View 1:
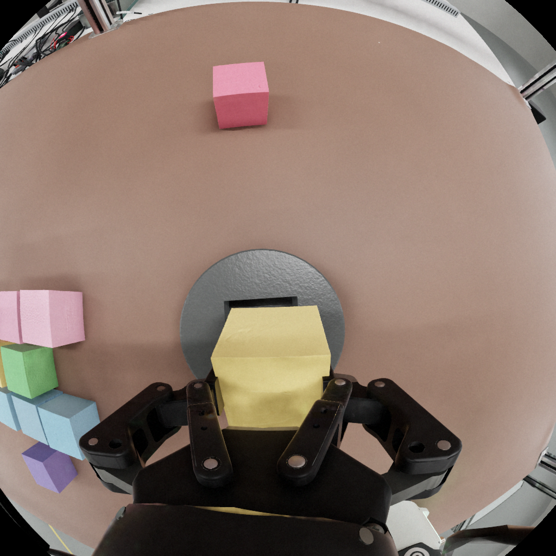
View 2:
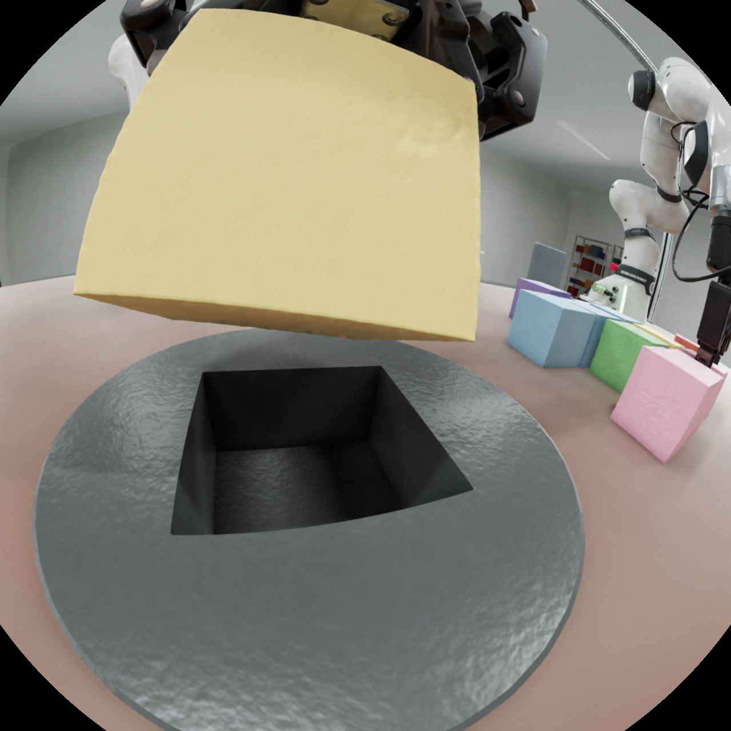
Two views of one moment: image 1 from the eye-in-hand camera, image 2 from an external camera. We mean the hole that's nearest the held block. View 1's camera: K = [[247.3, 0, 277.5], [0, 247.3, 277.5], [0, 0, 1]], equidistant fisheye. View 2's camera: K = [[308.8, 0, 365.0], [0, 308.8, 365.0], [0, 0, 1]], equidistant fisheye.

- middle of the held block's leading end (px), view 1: [275, 341]
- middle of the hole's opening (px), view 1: [262, 334]
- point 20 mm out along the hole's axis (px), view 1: [263, 338]
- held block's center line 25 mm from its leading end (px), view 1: [274, 361]
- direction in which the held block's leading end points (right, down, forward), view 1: [0.03, -0.33, 0.94]
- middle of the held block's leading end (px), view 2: [271, 325]
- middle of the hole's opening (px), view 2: [309, 423]
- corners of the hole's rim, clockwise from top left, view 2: [202, 371], [381, 365], [476, 490], [169, 534]
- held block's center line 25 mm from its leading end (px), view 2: [287, 220]
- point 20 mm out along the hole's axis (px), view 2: [312, 354]
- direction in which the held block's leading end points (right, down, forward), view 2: [-0.11, 0.99, 0.04]
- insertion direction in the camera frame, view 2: [-0.12, 0.89, 0.44]
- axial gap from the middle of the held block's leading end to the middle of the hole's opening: 26.6 mm
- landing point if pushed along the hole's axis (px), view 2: [273, 421]
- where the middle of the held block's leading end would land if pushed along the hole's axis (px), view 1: [273, 335]

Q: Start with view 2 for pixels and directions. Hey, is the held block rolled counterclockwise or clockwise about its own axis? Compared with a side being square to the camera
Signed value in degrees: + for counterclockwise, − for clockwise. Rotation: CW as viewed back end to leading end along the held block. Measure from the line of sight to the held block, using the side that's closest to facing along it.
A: 3

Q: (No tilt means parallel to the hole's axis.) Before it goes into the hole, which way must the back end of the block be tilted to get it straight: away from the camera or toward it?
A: The back end must be tilted 23° toward the camera.

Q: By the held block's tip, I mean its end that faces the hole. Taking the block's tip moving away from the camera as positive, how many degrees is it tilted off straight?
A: -23°

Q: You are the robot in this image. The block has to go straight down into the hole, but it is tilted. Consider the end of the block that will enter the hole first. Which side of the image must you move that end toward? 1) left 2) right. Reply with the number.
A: 2
